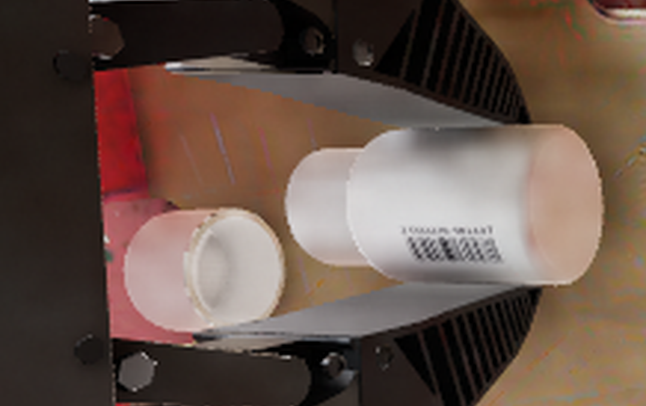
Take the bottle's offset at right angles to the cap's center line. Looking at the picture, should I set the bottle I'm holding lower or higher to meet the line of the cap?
lower

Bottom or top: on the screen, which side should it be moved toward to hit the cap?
bottom

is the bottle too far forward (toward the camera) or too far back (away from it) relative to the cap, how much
too far forward, 12.1 mm

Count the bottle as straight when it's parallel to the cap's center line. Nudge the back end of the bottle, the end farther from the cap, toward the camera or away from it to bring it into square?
Away from it
